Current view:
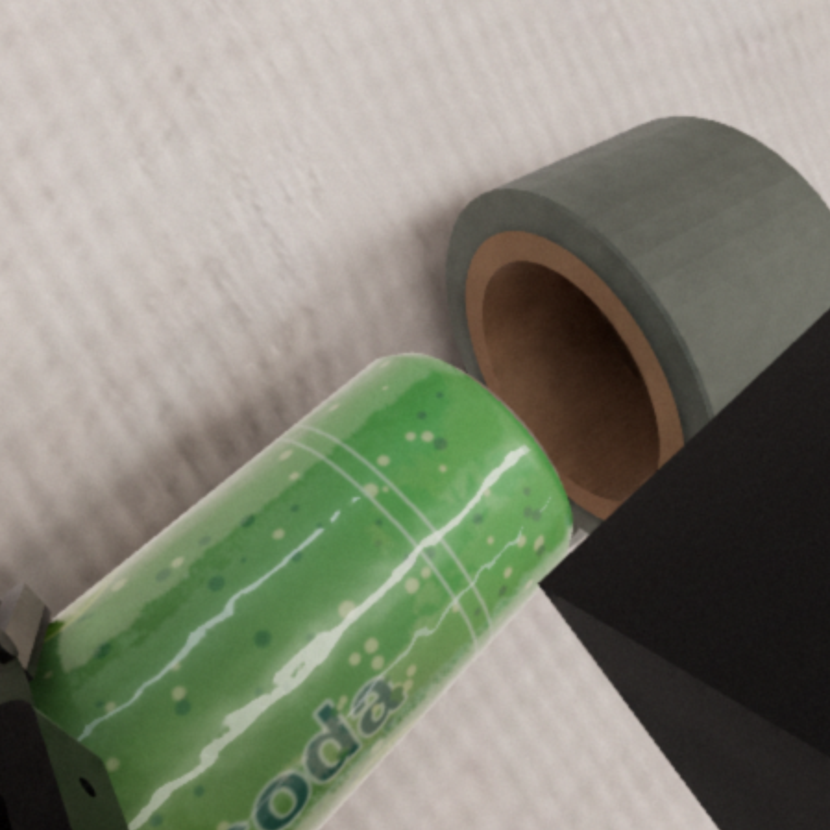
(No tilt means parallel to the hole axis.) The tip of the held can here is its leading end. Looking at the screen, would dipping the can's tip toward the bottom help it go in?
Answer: Yes
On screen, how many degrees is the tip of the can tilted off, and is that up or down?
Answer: 11°, up
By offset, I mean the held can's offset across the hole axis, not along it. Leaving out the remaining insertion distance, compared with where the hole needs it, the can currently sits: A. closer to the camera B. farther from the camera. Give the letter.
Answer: A
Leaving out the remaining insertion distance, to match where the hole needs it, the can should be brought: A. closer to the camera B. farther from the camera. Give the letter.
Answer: B
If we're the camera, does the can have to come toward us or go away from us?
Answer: away from us
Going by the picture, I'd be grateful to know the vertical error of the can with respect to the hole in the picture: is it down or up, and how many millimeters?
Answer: Down, 3 mm
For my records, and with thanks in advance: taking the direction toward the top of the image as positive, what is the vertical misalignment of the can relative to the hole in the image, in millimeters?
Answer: -3 mm
